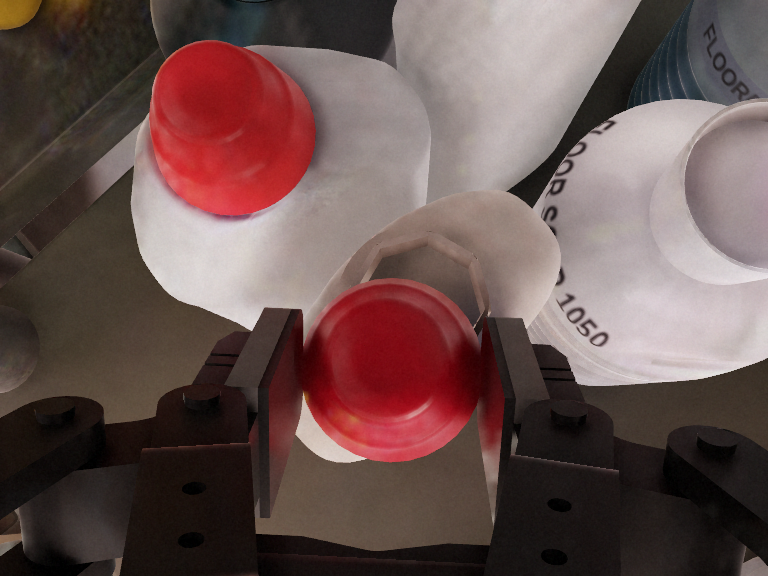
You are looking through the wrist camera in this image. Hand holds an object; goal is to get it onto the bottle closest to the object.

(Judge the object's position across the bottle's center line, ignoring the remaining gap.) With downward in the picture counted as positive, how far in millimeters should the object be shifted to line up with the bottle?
-13.6 mm
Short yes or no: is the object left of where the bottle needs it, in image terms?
Yes
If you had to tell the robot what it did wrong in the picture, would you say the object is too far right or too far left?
I'd say it's too far left.
